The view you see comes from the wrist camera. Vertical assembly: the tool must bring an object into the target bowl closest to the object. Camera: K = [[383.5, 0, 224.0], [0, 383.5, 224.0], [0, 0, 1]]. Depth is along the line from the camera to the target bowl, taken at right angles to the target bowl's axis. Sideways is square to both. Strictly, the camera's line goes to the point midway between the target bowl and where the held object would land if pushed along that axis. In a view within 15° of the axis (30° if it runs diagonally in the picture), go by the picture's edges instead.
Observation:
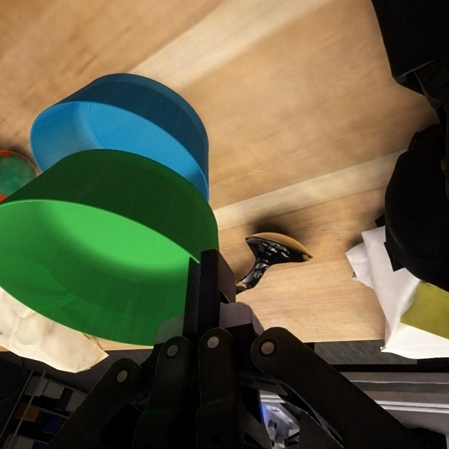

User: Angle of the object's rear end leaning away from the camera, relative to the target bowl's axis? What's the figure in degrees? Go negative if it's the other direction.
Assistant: -5.8

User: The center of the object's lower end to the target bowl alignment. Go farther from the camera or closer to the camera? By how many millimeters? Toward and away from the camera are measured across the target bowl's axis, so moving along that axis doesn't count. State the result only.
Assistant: farther, 25.7 mm

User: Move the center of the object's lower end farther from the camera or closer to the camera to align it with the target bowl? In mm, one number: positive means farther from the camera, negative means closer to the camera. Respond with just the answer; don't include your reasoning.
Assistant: 25.7
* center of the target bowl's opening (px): (121, 178)
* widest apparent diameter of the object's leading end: 178 px
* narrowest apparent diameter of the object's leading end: 107 px
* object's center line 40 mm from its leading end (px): (107, 276)
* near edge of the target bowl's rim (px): (146, 119)
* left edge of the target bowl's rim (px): (32, 135)
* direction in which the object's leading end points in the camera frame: [0.17, -0.74, 0.65]
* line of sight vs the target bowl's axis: 53.9°

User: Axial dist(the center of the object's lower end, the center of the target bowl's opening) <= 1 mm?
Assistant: no
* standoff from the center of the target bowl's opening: 39.1 mm
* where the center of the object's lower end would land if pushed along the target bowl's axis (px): (156, 168)
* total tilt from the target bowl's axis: 5.8°
